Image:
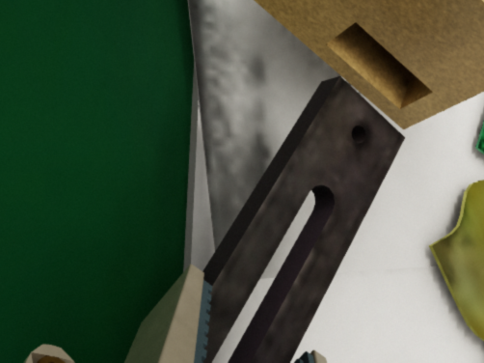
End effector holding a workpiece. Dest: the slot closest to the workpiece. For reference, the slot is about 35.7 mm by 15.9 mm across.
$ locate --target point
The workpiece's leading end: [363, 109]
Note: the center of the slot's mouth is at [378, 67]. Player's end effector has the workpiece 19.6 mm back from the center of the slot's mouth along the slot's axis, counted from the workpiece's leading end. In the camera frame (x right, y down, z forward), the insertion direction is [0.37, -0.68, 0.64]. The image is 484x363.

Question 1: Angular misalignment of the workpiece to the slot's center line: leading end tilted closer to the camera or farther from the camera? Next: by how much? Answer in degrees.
Closer, 13°

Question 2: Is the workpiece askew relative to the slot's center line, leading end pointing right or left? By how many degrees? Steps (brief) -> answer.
Leading end at [363, 109]
50 mm back along its center line: [284, 249]
If it were straight, that would be at [308, 246]
The difference has a component of 21.6 px left
At about 3.77 px/mm, that's 21.6 / 3.77 = 5.7 mm
Its rear end leans asin(5.7 / 50) = 7° that way, so its leading end points right
So: Right, 7°

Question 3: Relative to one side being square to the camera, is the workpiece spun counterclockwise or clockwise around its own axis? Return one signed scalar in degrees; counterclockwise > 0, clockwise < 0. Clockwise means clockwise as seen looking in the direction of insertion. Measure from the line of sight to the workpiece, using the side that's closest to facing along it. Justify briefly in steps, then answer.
Across its leading end, its midline runs from [330, 78] to [394, 138]
Square to the camera, that would run from [321, 86] to [406, 133]
So it's rolled about 28° clockwise
So: -28

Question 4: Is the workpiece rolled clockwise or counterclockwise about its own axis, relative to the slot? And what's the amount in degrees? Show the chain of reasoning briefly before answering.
Across its leading end, its midline runs from [330, 78] to [394, 138]
Matched to the slot, that would run from [328, 79] to [397, 138]
So it's rolled about 5° clockwise
So: Clockwise, 5°
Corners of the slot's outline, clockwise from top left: [325, 44], [355, 22], [433, 92], [399, 109]
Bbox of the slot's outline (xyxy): [325, 22, 433, 109]
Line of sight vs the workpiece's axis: 63°
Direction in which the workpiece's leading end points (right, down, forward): [0.49, -0.75, 0.43]
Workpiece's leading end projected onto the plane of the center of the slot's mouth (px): [380, 68]
